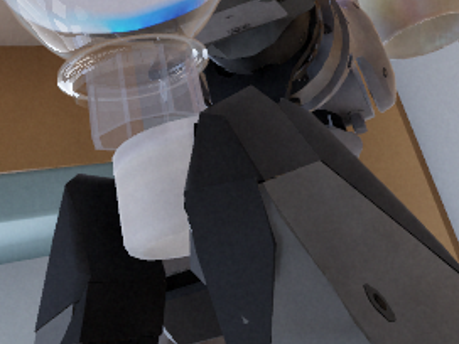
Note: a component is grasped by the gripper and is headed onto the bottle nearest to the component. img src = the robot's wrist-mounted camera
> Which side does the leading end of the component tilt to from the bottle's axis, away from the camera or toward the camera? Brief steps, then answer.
Leading end at (187, 144)
10 mm back along its center line: (196, 196)
If it were straight, that would be at (197, 197)
The difference has a component of 0.6 px toward the camera
At about 0.93 px/mm, that's 0.6 / 0.93 = 0.6 mm
Its tail end leans asin(0.6 / 10) = 3° that way, so its leading end points away from the camera
So: Away
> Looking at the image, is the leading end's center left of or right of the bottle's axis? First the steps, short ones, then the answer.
Leading end at (187, 144), bottle at (150, 132)
Gap along the axis ≈ 3.8 mm
Pushed straight on, it lands at (183, 125)
Its miss has a component of 33.6 px right
Scale that way ≈ 4.95 px/mm
Offset = 33.6 / 4.95 = 6.8 mm
So: Right
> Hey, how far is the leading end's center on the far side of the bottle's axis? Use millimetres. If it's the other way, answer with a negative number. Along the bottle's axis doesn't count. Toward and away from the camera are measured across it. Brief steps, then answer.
Leading end at (187, 144), bottle at (150, 132)
Gap along the axis ≈ 3.8 mm
Pushed straight on, it lands at (183, 125)
Its miss has a component of 0.1 px away from the camera
Scale that way ≈ 1.37 px/mm
Offset = 0.1 / 1.37 = 0.1 mm
So: +0.1
